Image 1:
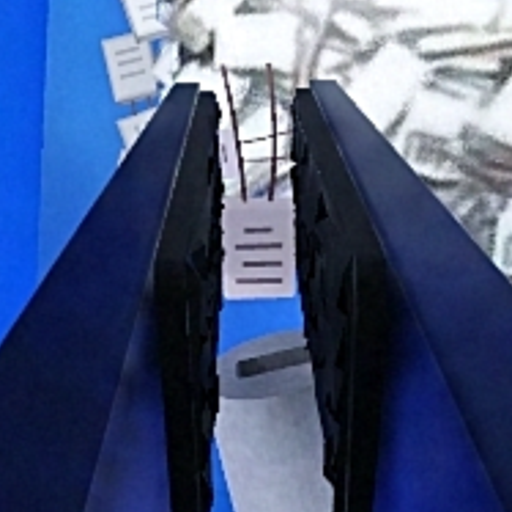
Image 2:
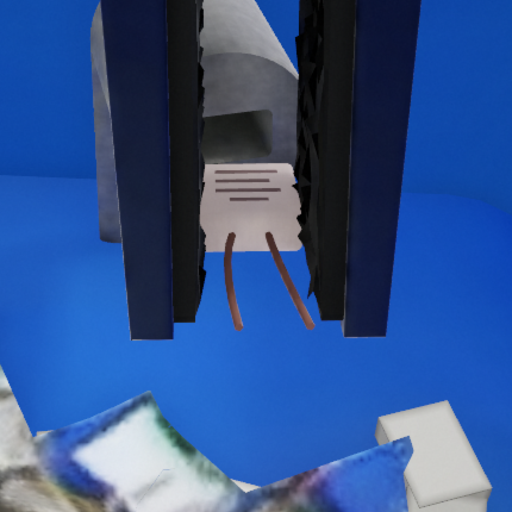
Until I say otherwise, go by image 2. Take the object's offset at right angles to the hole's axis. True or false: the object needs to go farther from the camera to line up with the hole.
True
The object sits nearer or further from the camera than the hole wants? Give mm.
Nearer, 1.6 mm.
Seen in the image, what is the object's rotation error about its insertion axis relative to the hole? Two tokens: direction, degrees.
clockwise 2
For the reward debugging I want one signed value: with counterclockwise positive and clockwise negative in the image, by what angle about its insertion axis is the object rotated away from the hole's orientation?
-2°
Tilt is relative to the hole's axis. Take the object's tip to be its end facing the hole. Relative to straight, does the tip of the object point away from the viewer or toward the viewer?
away
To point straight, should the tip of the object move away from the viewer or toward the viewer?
toward
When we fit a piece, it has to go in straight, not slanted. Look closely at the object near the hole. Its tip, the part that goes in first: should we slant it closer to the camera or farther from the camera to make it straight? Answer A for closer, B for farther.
A
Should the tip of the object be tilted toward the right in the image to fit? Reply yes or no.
no
